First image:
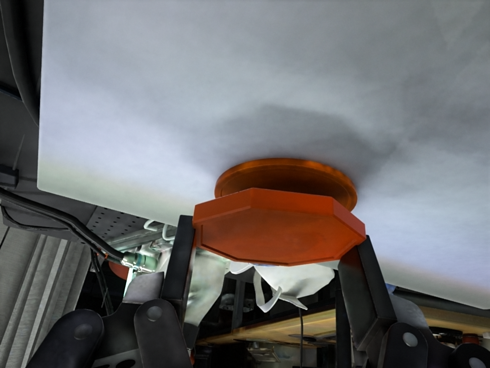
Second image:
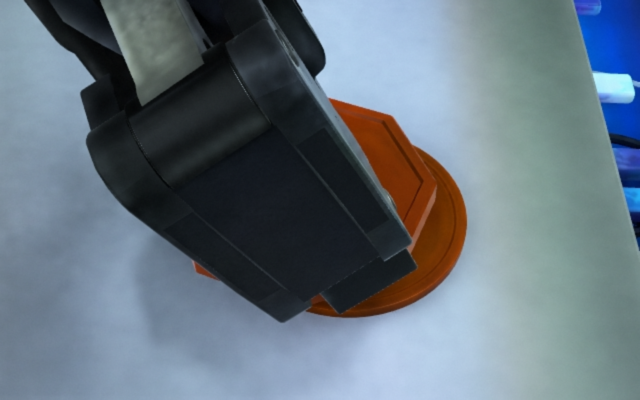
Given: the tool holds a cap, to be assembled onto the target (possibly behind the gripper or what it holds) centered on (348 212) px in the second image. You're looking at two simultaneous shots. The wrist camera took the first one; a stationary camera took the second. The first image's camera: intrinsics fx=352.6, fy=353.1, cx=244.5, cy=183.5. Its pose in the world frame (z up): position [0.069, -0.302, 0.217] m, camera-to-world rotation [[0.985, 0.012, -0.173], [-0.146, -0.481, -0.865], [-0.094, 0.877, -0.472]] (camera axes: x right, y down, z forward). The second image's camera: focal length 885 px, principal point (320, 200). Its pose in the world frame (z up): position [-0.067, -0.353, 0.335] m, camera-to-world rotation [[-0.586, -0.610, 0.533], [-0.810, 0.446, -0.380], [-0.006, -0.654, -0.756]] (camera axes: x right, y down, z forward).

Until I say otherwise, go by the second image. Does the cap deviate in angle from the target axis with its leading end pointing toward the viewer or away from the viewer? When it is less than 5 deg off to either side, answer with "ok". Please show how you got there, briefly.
If it were straight, the cap would be seen about 41° from end-on
It's seen about 42° from end-on
Its back end leans 42 - 41 = 1° away from the viewer, so its leading end points toward the viewer
Final answer: ok
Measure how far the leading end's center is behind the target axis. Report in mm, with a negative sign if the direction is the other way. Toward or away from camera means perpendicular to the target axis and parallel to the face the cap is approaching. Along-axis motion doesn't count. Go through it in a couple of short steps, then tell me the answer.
The second image: leading end at (300, 198), target at (348, 212)
The first image: leading end at (274, 226), target at (283, 201)
Let g be the gap along the axis, d the offset away from the second image's camera, and s the offset to the right in the second image
s ≈ -12.7 mm
In the second image it looks 3.1 mm out along the axis: 0.64 g + 0.76 d + 0.03 s = 3.1
In the first image it looks -3.2 mm across the axis (right is positive): 0.85 d - 0.53 s = -3.2
Solving: g = 19.3 mm, d = -11.7 mm
Final answer: -11.7
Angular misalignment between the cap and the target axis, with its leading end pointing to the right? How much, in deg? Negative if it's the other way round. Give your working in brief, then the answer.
Leading end at (300, 198)
10 mm back along its center line: (299, 172)
If it were straight, that would be at (299, 172)
The difference has a component of 0.5 px to the left
At about 4.04 px/mm, that's 0.5 / 4.04 = 0.1 mm
Its back end leans asin(0.1 / 10) = 1° that way, so its leading end points to the right
Final answer: 1
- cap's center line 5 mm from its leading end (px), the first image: (274, 237)
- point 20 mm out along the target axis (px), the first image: (281, 242)
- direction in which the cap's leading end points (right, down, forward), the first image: [0.08, -0.88, 0.48]
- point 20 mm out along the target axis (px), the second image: (349, 163)
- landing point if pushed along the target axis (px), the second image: (302, 245)
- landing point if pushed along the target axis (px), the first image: (276, 184)
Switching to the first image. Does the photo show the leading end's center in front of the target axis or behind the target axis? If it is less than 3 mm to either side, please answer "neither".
in front
